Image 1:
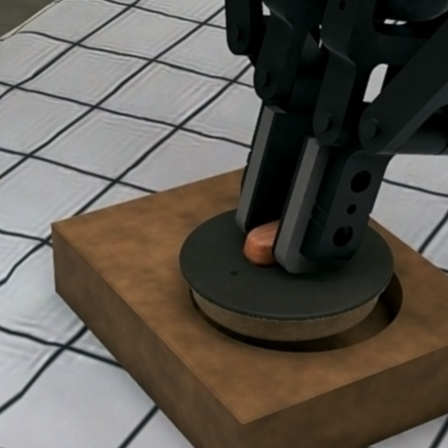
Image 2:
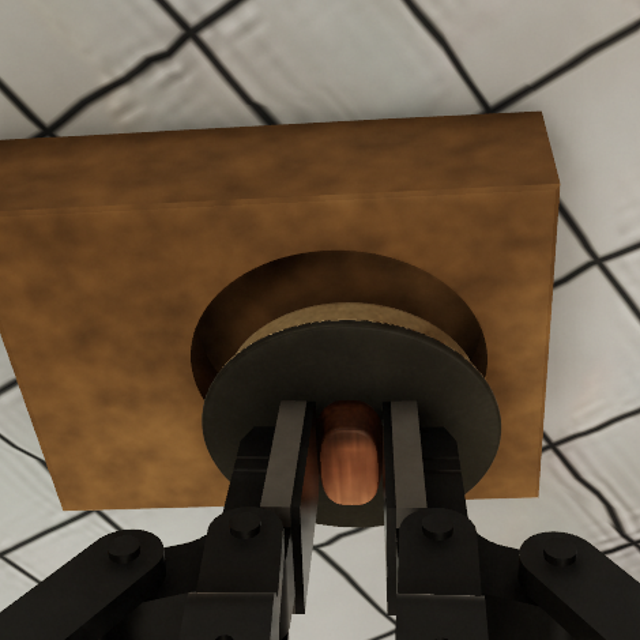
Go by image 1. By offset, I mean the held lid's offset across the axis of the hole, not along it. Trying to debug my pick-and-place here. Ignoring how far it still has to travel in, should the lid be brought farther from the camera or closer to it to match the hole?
Farther
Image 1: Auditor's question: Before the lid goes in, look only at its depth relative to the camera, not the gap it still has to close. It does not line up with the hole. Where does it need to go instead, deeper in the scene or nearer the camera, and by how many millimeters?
Deeper in the scene, 5.1 mm
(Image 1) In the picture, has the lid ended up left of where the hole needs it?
Yes
